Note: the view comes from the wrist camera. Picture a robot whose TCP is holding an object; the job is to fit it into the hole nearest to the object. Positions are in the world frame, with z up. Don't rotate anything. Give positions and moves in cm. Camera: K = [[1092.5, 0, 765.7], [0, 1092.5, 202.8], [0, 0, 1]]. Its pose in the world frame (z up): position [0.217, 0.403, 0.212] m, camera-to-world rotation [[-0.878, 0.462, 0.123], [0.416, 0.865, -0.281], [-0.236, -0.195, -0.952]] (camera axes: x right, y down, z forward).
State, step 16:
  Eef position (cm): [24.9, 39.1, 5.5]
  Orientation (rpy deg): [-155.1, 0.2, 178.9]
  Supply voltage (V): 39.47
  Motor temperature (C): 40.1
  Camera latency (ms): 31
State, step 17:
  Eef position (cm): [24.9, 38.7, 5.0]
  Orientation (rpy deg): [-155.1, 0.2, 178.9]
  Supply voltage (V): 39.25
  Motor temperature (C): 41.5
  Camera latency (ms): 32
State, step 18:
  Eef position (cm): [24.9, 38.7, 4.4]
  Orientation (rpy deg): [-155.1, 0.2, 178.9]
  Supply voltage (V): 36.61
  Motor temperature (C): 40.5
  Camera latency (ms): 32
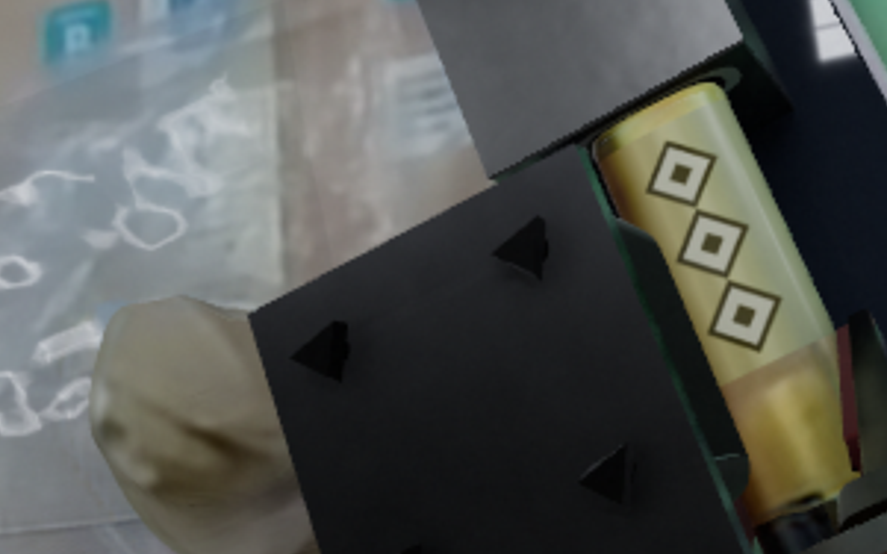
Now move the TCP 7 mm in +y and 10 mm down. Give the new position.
[24.9, 39.4, 3.4]
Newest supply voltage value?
36.61 V
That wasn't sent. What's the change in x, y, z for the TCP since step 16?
[0.0, -0.4, -1.1]
